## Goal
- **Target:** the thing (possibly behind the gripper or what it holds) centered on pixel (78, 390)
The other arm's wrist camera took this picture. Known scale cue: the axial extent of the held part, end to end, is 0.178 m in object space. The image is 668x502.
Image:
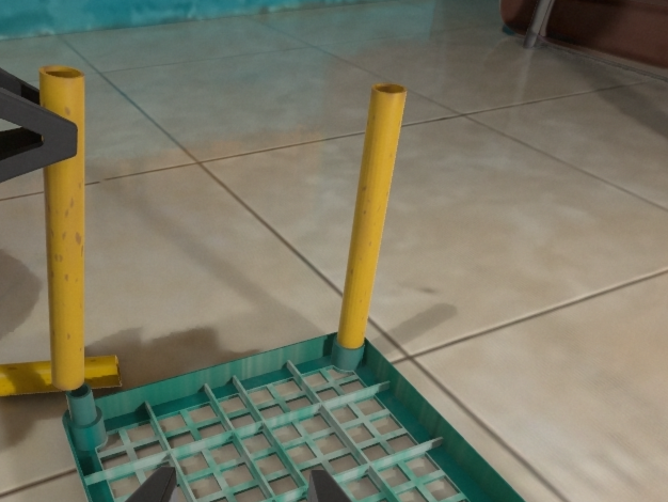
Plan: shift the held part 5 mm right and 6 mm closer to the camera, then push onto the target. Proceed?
Not yet. Swing the held part's rear end 8 degrees left, pivoting on its leading end. Then make that move, and slide it straight on.

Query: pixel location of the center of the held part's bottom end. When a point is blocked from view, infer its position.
[67, 379]

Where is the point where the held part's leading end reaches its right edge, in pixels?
[84, 378]

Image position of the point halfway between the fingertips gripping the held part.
[76, 132]

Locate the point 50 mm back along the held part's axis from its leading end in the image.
[66, 312]

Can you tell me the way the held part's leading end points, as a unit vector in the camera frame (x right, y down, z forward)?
[-0.16, 0.77, 0.62]

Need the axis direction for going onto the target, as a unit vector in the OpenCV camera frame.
[-0.01, 0.76, 0.65]

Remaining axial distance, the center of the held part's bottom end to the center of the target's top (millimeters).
5 mm

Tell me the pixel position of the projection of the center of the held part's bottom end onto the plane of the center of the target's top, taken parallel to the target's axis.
[69, 385]
